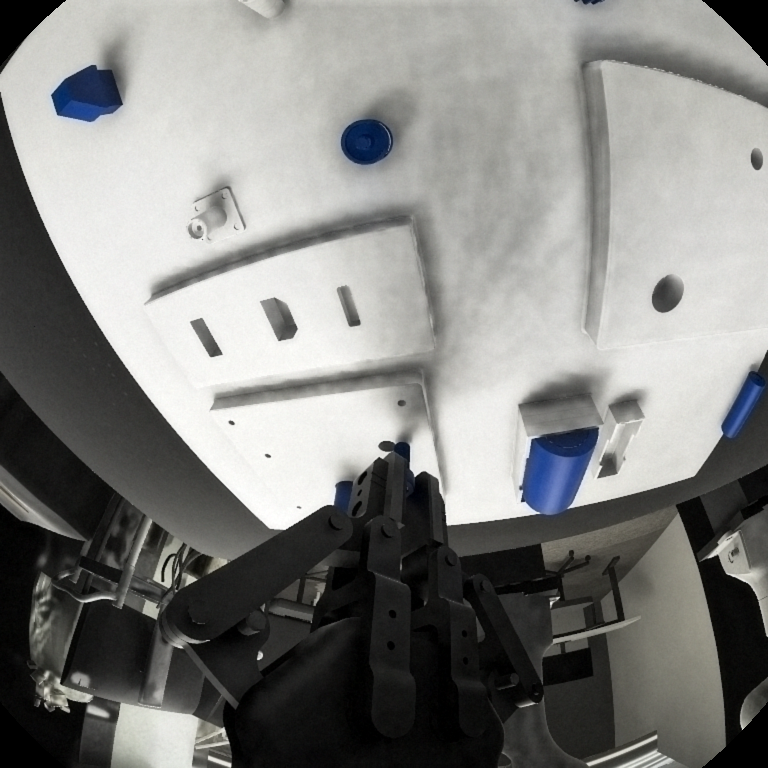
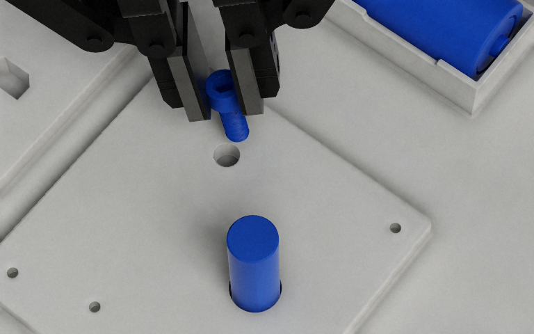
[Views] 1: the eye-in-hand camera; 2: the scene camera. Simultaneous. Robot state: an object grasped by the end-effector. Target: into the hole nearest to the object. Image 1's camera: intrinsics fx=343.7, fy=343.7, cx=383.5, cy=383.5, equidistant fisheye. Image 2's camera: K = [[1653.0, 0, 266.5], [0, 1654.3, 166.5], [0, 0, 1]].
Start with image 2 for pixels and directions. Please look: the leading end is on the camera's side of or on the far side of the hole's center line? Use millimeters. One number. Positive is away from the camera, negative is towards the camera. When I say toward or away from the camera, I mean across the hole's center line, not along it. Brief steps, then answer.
Image 2: leading end at [237, 133], hole at [226, 154]
Image 1: leading end at [401, 447], hole at [387, 446]
Let g be the gap along the axis, d the offset away from image 2's camera, and s the offset to the right in image 2
s ≈ 4.3 mm
In image 2 it looks 7.1 mm out along the axis: 0.44 g + 0.9 d - 0.01 s = 7.1
In image 1 it looks 0.0 mm out along the axis: 0.79 g - 0.51 d + 0.33 s = 0.0
Solving: g = 2.5 mm, d = 6.7 mm
Answer: +6.7
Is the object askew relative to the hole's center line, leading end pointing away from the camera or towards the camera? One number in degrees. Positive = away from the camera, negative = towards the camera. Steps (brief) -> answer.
If it were straight, the object would be seen about 27° from end-on
It's seen about 37° from end-on
Its rear end leans 37 - 27 = 10° away from the camera, so its leading end points towards the camera
Answer: -10
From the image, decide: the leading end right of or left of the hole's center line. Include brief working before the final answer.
Leading end at [237, 133], hole at [226, 154]
Gap along the axis ≈ 2.5 mm
Pushed straight in, it lands at [237, 136]
Its miss has a component of 12.6 px right
Scale that way ≈ 2.92 px/mm
Offset = 12.6 / 2.92 = 4.3 mm
Answer: right
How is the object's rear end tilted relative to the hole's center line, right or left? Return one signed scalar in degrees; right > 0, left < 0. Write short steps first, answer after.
Leading end at [237, 133]
20 mm back along its center line: [227, 98]
If it were straight, that would be at [235, 105]
The difference has a component of 8.0 px left
At about 3.02 px/mm, that's 8.0 / 3.02 = 2.6 mm
Its rear end leans asin(2.6 / 20) = 7° that way, so its leading end points right
Answer: -7
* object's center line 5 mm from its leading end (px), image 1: [401, 454]
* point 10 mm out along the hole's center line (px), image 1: [386, 462]
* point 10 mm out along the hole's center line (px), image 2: [225, 141]
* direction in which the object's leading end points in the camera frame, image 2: [0.16, 0.56, 0.81]
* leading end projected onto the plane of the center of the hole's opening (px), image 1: [402, 443]
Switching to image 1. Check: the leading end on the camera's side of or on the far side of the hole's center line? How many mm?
camera's side, 3.1 mm
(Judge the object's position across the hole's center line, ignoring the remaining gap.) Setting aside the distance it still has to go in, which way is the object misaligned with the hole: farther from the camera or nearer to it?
Nearer
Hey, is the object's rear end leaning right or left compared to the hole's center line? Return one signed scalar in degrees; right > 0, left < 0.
-1
